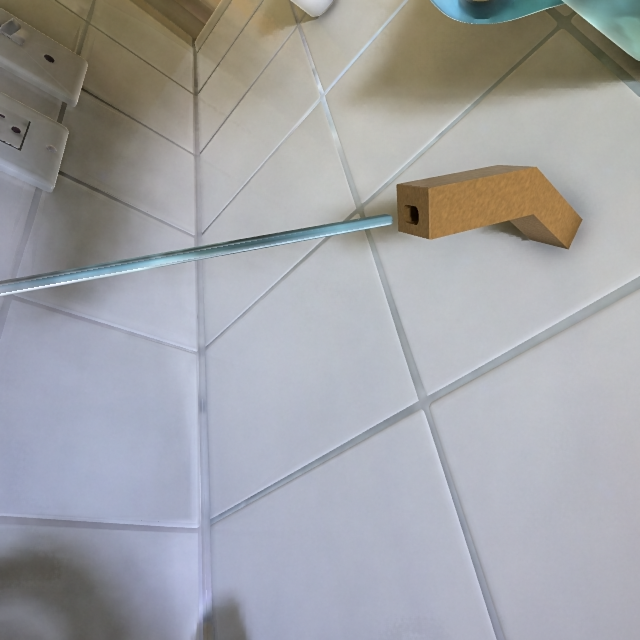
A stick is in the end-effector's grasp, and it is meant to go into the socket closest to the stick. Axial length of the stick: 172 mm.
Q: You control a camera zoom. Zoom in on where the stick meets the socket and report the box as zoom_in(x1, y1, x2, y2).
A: zoom_in(260, 130, 450, 320)
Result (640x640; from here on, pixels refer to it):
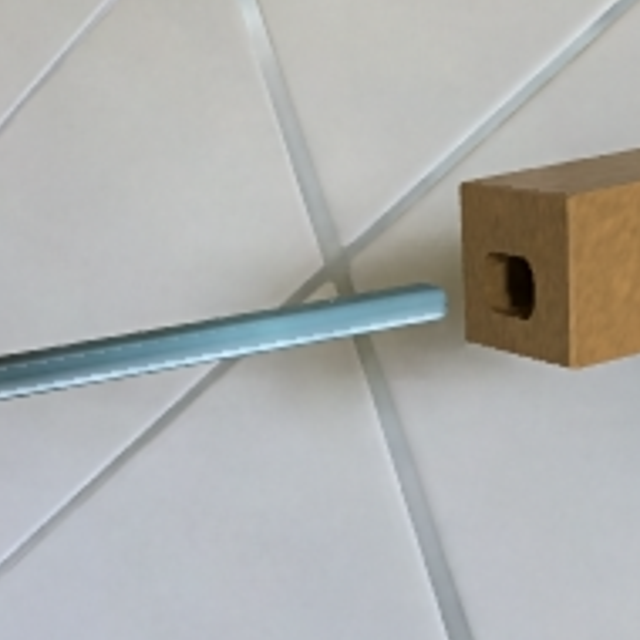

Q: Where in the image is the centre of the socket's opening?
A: [508, 285]

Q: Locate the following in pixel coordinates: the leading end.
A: [432, 300]

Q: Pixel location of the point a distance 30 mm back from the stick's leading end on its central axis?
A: [79, 363]

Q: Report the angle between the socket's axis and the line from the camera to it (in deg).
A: 55 degrees

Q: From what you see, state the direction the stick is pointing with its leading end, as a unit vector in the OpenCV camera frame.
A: [0.92, -0.22, 0.33]

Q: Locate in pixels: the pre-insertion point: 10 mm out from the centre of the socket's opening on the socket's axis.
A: [405, 308]

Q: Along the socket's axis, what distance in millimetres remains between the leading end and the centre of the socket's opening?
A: 7.5 mm

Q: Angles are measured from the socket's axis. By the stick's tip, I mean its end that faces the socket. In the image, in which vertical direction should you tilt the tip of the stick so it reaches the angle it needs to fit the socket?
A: Up

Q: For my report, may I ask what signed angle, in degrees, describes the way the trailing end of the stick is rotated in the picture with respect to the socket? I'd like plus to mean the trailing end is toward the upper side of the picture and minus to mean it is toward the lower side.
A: +2°

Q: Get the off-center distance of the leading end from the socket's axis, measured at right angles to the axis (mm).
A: 0.1 mm
